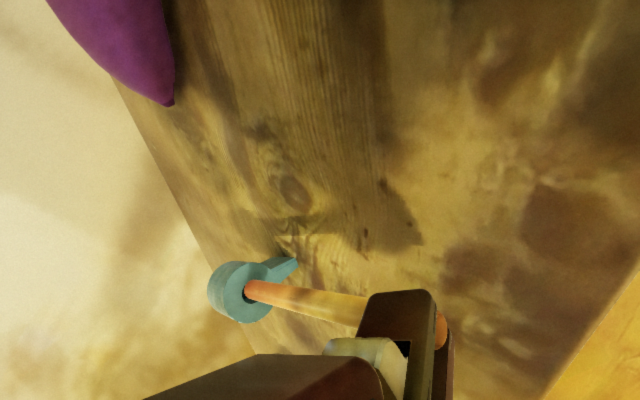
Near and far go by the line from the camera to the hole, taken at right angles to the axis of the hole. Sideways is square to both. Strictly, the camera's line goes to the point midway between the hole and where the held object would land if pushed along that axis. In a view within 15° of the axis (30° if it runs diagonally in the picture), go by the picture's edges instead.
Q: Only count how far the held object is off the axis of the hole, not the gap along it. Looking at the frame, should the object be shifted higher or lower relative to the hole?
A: Lower
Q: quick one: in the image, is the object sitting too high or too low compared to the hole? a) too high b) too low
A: a
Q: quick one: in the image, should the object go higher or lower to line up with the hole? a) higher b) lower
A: b
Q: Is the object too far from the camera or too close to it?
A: Too close to the camera, by 1 mm.
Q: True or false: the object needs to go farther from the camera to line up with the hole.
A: True
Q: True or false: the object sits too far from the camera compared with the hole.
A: False
